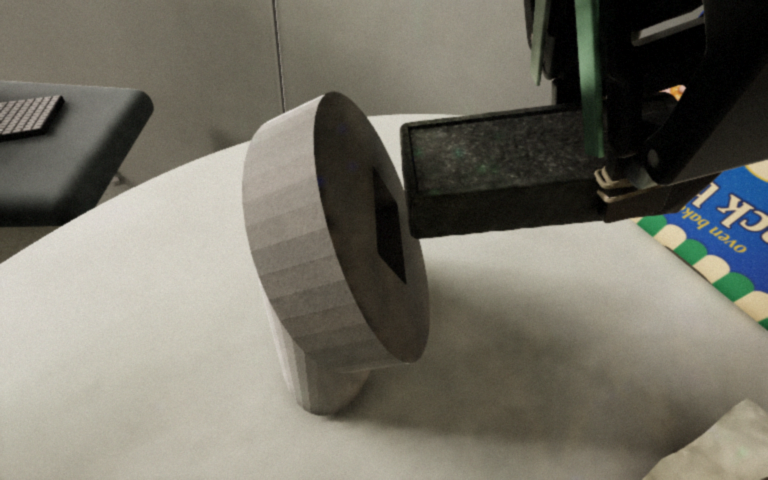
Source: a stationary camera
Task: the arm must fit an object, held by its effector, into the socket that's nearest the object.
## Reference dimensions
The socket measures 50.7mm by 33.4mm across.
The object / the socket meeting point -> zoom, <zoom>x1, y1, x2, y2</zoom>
<zoom>320, 0, 690, 370</zoom>
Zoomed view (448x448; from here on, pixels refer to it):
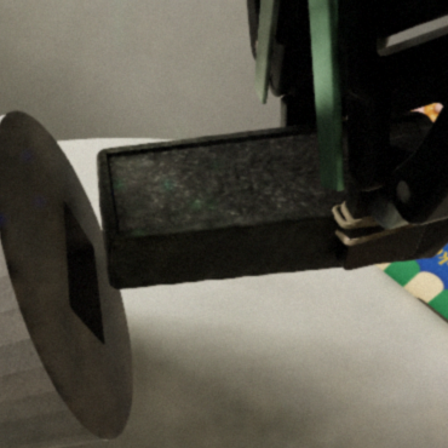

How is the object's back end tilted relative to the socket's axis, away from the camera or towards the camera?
Away

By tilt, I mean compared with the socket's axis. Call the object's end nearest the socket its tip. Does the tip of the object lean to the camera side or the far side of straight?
It leans to the camera side, by 13°.

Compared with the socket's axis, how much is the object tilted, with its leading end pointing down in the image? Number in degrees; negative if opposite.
-12

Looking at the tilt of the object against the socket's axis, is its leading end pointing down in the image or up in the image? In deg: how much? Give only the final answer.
12° up

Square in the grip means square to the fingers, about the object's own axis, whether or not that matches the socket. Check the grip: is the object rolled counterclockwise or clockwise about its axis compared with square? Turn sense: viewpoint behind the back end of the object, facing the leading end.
Counterclockwise

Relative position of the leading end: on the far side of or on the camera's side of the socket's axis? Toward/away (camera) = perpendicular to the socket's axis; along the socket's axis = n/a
Far side

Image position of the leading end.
(101, 220)

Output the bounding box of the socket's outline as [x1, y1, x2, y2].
[63, 198, 105, 346]

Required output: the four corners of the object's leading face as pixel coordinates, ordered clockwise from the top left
(94, 150), (105, 237), (108, 288), (98, 207)

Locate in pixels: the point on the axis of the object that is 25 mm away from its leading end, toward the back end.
(164, 213)

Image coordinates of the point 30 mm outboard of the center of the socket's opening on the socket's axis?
(158, 248)

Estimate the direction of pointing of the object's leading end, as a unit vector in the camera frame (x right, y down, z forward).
[-0.99, 0.10, 0.06]

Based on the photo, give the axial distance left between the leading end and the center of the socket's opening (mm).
11

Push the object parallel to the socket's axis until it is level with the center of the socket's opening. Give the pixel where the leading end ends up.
(75, 229)

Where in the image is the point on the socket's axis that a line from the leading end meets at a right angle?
(111, 263)
